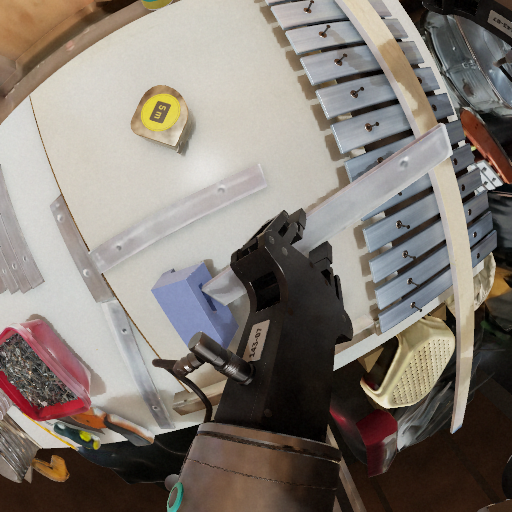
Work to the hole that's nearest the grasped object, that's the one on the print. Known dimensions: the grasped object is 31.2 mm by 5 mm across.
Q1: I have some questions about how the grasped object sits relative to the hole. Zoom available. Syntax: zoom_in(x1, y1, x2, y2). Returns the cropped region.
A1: zoom_in(170, 270, 270, 370)
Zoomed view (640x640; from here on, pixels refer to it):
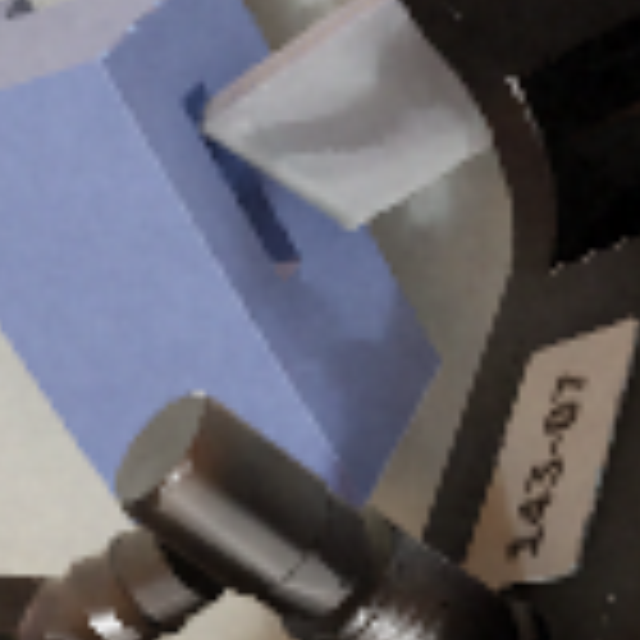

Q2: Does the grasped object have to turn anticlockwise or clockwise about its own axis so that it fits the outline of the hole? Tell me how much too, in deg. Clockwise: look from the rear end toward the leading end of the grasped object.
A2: clockwise, 25.1 degrees

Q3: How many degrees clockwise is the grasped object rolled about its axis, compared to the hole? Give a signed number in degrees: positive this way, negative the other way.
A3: -25.1

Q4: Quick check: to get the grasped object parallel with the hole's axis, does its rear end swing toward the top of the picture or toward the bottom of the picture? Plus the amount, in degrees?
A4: down, 15.0 degrees

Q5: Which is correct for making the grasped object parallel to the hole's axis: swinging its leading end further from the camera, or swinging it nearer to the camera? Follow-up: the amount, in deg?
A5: nearer, 2.5 degrees

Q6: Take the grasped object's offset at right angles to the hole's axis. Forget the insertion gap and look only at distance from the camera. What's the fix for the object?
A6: Move it toward the camera.

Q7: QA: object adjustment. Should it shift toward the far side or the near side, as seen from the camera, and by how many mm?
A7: Near side, 3.8 mm

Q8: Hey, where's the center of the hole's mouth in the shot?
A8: (242, 183)

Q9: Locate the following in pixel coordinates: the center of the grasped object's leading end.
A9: (276, 171)

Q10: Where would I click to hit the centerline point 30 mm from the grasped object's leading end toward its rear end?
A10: (421, 77)

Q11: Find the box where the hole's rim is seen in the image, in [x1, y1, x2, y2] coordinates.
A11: [180, 80, 302, 283]

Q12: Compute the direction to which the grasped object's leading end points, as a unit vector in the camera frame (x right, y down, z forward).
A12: [-0.75, 0.51, 0.41]

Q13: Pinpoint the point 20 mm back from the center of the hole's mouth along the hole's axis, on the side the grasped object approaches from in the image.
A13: (352, 156)

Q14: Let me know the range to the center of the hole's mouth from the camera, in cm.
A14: 24.1 cm

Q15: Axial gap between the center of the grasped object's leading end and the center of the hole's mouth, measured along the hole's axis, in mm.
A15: 3.8 mm

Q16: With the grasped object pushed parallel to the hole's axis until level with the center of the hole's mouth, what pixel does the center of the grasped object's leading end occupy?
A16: (256, 176)

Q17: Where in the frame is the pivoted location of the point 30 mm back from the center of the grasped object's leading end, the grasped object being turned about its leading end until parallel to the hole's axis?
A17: (446, 129)
